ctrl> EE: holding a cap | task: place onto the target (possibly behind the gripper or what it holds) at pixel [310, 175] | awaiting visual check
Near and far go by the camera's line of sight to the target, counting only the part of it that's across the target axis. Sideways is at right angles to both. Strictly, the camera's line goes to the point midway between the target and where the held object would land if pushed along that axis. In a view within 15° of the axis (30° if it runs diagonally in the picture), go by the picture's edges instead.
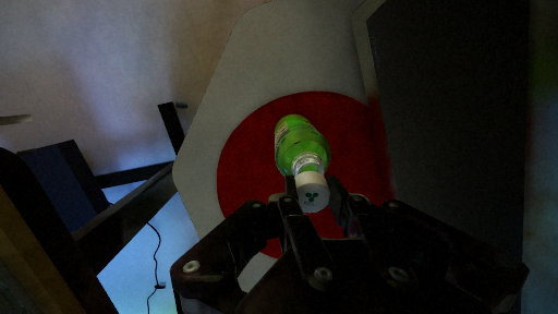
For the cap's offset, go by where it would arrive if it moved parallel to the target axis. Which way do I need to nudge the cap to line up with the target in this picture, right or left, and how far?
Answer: Right, 5 mm

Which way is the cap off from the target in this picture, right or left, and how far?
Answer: Left, 5 mm

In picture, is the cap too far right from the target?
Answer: No

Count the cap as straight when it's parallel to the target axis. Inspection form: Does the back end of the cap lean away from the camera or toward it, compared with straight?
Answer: The back end leans 9° away from the camera.
